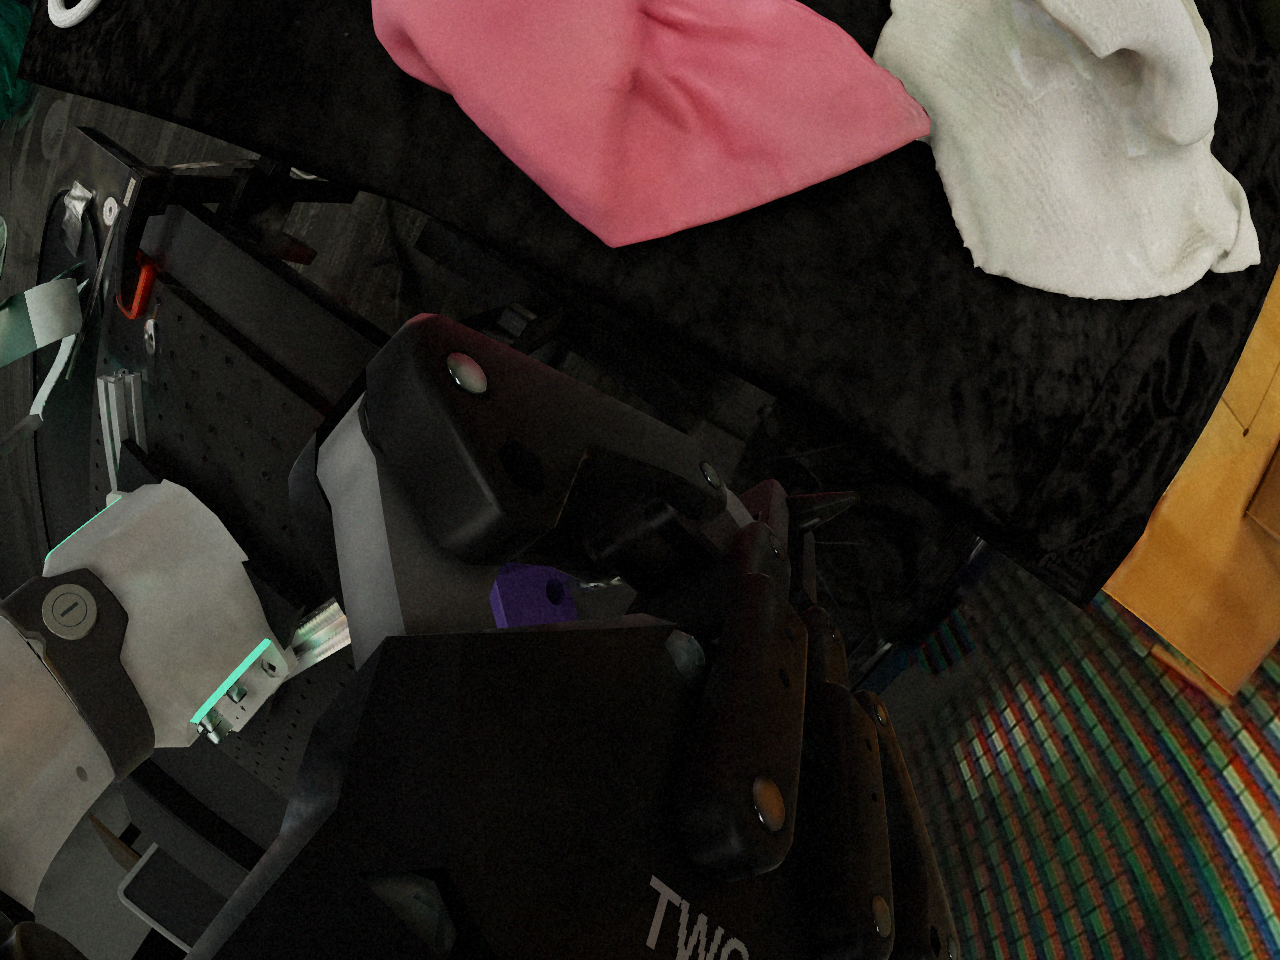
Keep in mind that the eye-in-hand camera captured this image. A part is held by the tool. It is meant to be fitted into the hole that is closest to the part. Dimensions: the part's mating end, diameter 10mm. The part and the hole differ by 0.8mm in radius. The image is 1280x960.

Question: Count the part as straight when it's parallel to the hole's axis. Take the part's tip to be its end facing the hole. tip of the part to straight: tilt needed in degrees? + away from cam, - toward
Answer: -24°
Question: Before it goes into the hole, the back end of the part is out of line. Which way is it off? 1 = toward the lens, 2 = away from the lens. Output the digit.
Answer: 1
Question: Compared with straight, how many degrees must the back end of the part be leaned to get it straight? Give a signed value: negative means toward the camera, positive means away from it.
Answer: +24°
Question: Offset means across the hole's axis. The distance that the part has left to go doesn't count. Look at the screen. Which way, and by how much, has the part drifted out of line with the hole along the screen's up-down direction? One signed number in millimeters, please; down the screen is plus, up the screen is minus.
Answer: -2 mm
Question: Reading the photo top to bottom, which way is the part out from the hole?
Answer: Toward the top
